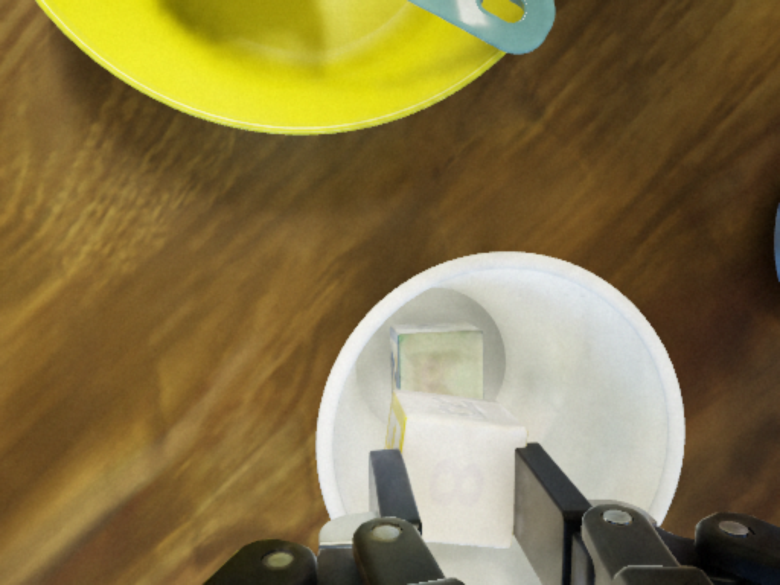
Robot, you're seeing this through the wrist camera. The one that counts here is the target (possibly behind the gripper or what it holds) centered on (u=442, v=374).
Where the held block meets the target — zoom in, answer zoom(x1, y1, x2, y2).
zoom(290, 230, 600, 540)
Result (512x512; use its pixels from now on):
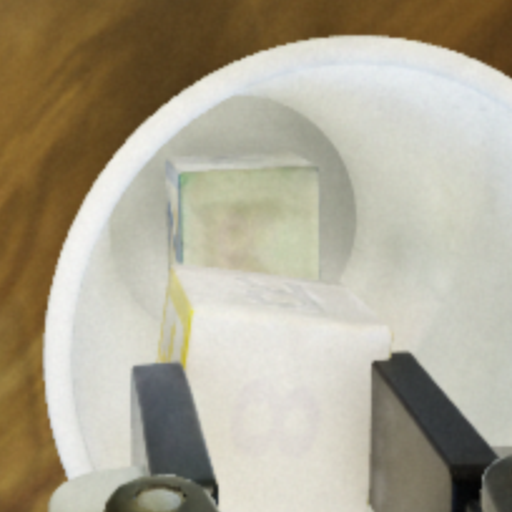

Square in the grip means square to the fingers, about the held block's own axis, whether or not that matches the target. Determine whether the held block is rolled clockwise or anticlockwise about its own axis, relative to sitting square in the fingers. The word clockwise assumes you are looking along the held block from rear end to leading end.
Clockwise

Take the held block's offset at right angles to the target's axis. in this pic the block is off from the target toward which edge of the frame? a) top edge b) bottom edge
b

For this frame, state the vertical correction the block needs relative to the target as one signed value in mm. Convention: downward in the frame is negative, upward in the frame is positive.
+9.4 mm

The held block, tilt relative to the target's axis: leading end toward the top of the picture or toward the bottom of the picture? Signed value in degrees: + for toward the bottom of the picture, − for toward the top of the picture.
-1

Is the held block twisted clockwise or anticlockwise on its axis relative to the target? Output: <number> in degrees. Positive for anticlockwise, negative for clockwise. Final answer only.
-9

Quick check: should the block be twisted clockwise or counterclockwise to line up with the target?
counterclockwise

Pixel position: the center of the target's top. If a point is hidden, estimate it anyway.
(251,239)

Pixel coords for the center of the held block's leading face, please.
(245,358)

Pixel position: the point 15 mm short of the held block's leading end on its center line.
(261,389)

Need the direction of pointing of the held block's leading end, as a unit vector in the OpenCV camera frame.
[-0.10, -0.09, 0.99]

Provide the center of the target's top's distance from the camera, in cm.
24.6 cm

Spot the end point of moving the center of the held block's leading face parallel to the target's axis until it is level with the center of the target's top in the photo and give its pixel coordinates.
(201,285)
